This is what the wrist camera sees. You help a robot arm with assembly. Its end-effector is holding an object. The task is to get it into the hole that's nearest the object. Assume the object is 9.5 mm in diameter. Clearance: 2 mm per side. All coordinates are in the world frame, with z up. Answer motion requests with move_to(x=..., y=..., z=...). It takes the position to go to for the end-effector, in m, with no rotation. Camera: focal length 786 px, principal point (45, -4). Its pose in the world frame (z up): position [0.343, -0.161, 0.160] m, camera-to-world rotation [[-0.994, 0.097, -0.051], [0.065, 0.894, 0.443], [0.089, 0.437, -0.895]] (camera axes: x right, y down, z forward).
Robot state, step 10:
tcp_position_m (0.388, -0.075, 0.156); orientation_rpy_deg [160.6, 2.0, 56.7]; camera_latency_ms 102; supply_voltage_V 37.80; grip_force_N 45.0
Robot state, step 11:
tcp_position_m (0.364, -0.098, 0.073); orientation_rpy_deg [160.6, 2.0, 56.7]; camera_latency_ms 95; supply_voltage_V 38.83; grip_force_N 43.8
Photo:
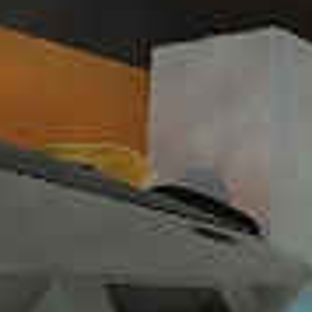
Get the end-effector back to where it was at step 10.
move_to(x=0.388, y=-0.075, z=0.156)

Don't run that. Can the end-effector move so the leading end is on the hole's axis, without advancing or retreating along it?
move_to(x=0.363, y=-0.096, z=0.078)
